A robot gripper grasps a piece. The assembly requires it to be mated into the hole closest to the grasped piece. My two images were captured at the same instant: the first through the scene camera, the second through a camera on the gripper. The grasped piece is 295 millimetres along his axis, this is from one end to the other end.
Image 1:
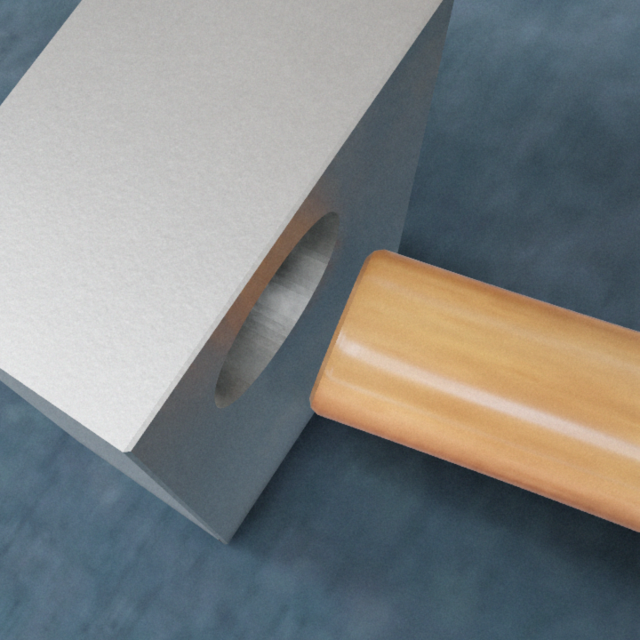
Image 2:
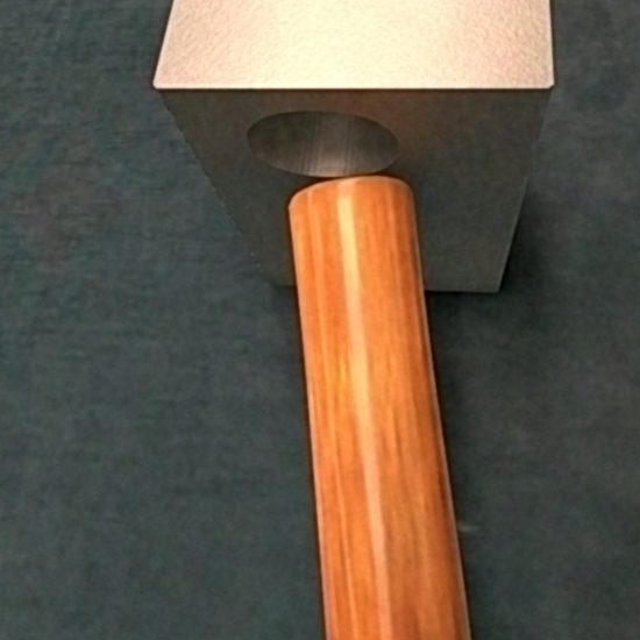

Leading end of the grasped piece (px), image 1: (337, 328)
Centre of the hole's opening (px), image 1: (278, 313)
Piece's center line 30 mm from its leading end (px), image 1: (548, 397)
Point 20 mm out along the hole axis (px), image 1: (409, 378)
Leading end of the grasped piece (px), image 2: (349, 194)
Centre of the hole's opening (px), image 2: (323, 146)
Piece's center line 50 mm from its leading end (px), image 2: (377, 413)
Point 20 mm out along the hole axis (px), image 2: (313, 226)
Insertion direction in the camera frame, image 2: [0.07, -0.92, 0.39]
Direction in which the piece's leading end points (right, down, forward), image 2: [-0.12, -0.94, 0.33]
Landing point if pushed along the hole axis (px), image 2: (352, 170)
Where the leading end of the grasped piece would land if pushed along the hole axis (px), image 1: (299, 309)

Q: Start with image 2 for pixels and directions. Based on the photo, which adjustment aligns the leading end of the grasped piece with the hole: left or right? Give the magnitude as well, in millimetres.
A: Left, 7.2 mm

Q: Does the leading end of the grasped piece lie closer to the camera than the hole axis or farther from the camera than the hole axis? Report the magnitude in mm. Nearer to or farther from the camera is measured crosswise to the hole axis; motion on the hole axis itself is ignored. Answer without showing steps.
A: Farther, 8.5 mm

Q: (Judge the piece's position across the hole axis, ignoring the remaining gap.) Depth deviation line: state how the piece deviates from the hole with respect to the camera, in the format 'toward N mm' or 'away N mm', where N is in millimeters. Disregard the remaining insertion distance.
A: away 8.5 mm

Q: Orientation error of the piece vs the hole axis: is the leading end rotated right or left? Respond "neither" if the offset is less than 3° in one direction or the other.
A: Left

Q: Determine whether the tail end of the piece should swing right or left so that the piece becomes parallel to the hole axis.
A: Left

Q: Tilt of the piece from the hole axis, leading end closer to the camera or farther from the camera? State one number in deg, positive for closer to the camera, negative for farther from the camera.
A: 2.8

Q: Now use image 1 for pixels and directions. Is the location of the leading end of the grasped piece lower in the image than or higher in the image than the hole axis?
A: Higher

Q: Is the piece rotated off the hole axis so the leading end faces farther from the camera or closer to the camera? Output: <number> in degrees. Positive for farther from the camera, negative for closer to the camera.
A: -8.1

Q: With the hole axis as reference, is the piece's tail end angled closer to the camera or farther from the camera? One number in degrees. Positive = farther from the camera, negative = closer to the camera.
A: 8.1
